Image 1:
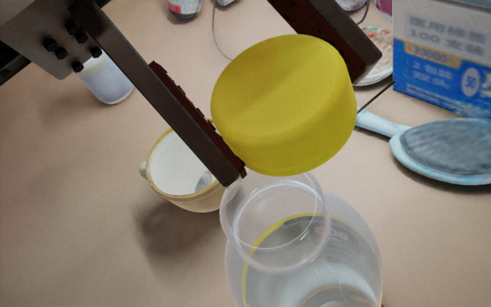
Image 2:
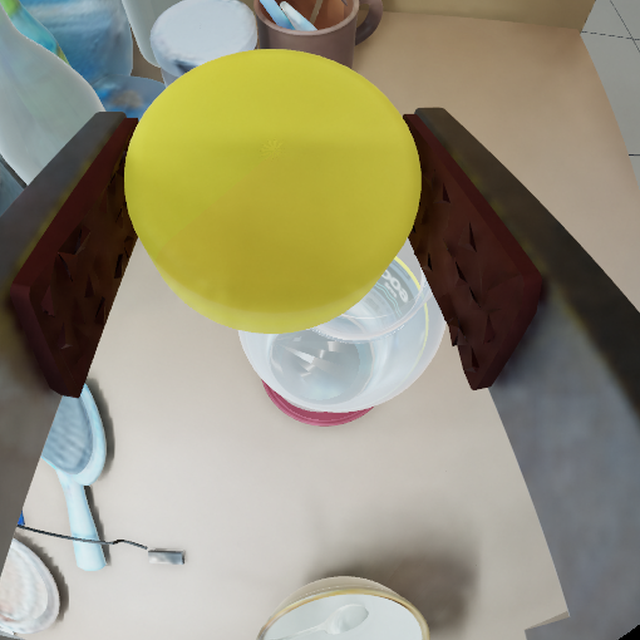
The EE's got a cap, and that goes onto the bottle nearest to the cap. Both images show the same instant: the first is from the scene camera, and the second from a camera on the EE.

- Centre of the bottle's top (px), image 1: [269, 204]
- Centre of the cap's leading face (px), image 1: [290, 119]
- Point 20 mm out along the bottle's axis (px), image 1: [253, 174]
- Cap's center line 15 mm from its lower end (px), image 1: [274, 87]
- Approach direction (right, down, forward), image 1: [0.29, 0.55, 0.79]
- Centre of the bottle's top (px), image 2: [365, 243]
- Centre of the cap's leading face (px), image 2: [271, 208]
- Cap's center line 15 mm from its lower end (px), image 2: [273, 160]
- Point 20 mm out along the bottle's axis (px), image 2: [379, 202]
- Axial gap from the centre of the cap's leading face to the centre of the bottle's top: 26.9 mm
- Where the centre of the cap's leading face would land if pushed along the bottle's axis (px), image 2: [278, 263]
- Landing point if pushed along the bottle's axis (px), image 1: [305, 165]
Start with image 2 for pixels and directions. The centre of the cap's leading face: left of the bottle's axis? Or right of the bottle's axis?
Left
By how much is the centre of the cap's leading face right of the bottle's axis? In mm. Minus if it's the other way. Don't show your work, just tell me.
-18.0
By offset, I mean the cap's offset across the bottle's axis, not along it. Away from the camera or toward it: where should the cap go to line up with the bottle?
Away from it
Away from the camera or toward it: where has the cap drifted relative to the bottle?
Toward it
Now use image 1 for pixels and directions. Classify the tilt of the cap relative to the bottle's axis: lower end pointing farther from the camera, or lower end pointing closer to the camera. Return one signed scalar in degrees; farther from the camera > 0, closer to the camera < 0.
0
